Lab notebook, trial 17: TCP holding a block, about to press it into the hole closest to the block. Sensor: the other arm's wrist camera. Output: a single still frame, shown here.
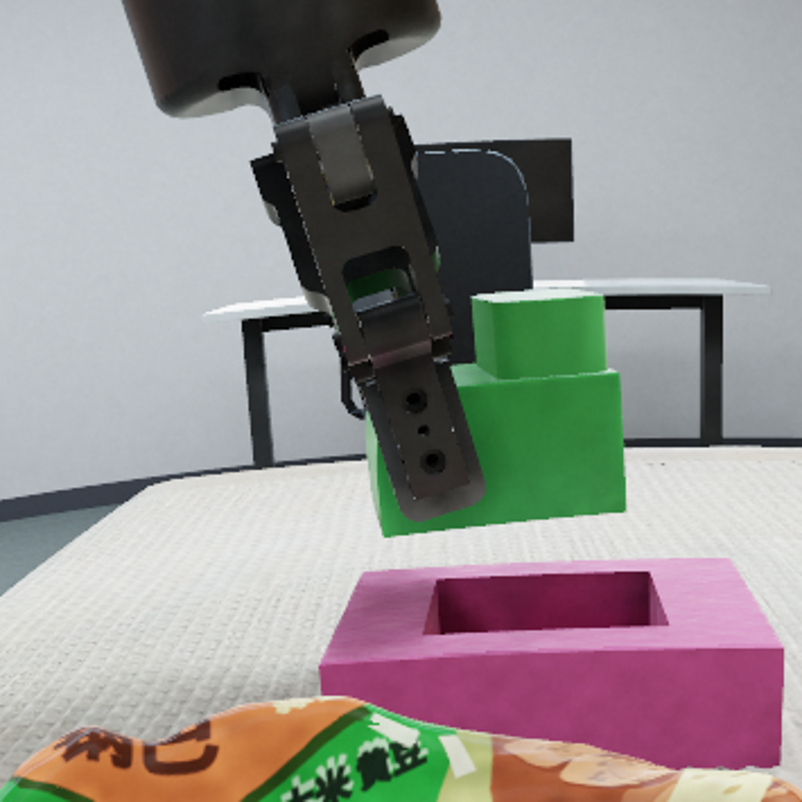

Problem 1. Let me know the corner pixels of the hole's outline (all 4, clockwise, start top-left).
(436, 579), (650, 571), (670, 626), (421, 635)
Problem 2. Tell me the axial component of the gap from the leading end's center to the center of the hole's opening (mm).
29 mm
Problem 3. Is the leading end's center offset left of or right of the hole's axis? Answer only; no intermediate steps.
left
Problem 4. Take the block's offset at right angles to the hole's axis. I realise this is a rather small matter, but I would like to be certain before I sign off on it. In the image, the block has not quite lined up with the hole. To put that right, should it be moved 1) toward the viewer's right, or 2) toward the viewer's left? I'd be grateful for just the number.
1
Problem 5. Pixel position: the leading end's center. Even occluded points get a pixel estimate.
(491, 502)
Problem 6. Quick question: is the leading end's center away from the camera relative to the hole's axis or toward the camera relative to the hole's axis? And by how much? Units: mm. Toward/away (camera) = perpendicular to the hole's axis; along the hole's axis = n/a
Unclear from this view: somewhere between 8 mm toward and 4 mm away. A closer look or another angle would help.
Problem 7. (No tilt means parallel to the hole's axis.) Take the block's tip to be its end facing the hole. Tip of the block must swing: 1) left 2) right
1
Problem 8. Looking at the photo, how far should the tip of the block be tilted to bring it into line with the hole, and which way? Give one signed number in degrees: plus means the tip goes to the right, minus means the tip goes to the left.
-2°
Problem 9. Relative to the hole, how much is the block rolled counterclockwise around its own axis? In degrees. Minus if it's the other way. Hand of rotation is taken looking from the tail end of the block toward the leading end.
+8
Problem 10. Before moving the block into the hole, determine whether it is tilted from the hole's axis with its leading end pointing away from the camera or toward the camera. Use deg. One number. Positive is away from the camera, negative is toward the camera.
0
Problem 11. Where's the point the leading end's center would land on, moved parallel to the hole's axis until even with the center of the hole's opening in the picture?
(495, 603)
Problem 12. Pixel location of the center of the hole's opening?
(544, 599)
